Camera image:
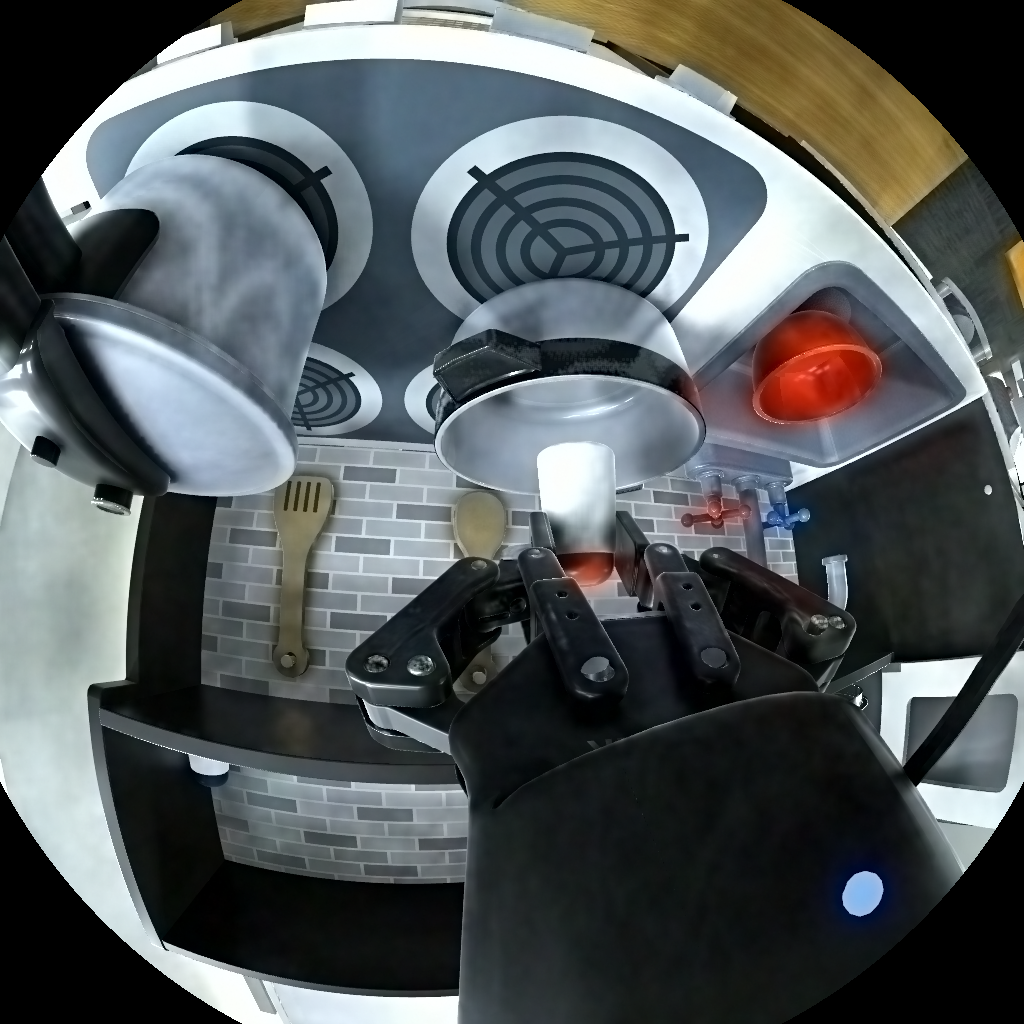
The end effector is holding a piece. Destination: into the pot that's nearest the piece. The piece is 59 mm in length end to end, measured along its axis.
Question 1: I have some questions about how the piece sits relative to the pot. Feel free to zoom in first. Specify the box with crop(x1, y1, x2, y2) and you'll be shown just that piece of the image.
crop(360, 200, 830, 670)
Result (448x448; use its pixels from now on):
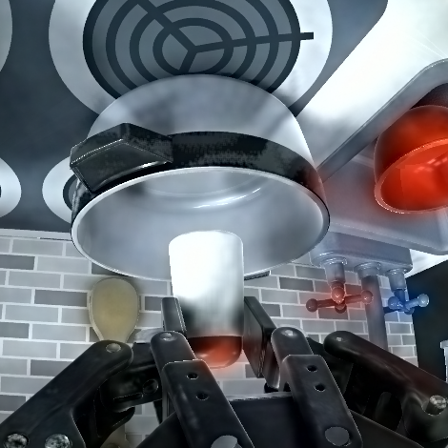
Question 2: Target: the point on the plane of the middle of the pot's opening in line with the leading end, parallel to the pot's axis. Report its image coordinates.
[205, 237]
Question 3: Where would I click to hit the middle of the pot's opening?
[201, 242]
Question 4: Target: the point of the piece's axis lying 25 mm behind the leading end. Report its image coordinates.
[208, 294]
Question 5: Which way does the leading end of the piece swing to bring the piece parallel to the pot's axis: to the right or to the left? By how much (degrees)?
0°
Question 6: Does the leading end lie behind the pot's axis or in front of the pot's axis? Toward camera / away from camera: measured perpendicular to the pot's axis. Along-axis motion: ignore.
in front
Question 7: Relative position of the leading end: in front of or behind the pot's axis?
in front
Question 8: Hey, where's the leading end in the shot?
[205, 241]
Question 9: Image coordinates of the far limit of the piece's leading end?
[206, 253]
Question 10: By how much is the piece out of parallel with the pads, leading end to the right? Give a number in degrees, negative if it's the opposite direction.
0
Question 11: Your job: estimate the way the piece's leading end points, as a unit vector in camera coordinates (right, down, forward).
[-0.02, -0.98, 0.21]
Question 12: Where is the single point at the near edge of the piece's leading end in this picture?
[204, 228]
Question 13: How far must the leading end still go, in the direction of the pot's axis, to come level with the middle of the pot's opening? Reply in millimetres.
2.2 mm
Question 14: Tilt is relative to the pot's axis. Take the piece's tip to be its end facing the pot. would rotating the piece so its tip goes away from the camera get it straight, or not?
yes
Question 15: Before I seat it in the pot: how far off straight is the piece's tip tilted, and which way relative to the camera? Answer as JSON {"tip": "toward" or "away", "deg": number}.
{"tip": "toward", "deg": 4}
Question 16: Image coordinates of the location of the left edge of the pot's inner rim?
[83, 251]
